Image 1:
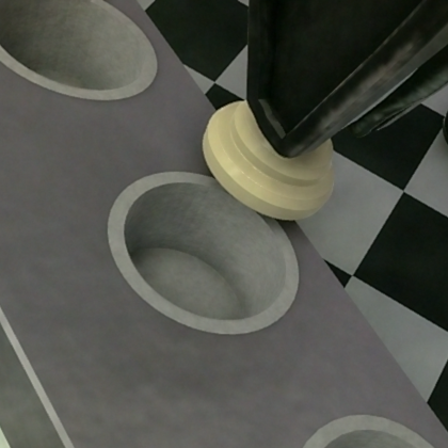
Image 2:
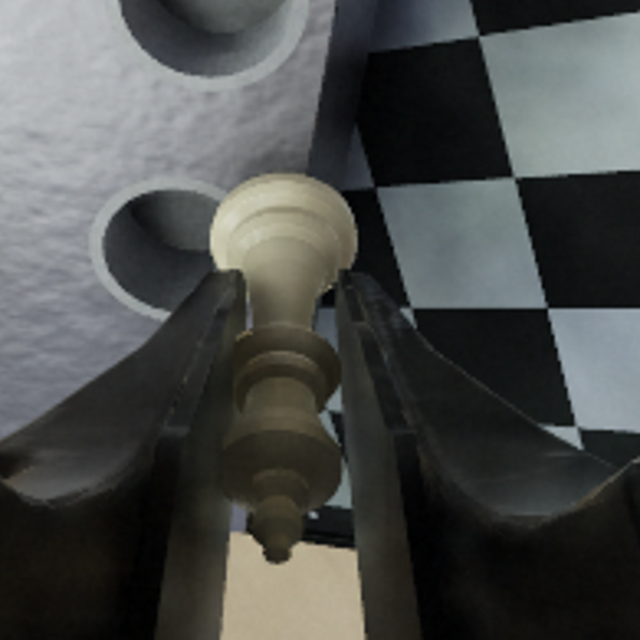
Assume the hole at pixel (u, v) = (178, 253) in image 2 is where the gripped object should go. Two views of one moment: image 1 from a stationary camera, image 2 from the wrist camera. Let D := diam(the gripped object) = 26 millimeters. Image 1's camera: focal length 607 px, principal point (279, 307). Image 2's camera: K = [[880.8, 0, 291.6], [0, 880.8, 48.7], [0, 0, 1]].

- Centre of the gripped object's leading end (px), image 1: (265, 167)

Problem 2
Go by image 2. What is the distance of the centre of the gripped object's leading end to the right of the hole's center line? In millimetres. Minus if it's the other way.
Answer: 18.5
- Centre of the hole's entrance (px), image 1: (209, 247)
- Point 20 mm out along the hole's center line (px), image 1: (257, 163)
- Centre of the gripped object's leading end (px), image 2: (284, 231)
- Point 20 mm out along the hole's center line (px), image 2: (160, 328)
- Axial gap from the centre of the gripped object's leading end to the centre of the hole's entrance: 3.9 mm

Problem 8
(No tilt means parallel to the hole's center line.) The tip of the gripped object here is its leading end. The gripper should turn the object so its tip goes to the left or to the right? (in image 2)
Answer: So the tip goes to the right.

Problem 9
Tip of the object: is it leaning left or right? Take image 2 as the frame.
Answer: Left.
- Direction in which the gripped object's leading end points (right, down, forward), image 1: [-0.46, 0.53, 0.71]
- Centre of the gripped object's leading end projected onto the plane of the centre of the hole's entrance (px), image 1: (257, 181)

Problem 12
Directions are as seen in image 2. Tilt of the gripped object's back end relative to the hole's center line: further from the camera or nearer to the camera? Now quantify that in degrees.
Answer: Further, 1 deg

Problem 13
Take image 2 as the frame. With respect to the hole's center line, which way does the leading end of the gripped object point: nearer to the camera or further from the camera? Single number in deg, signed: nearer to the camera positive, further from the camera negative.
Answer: 1
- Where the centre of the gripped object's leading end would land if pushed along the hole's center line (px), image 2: (285, 218)

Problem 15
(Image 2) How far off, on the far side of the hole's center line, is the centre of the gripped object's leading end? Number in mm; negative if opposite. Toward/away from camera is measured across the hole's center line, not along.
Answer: -11.5
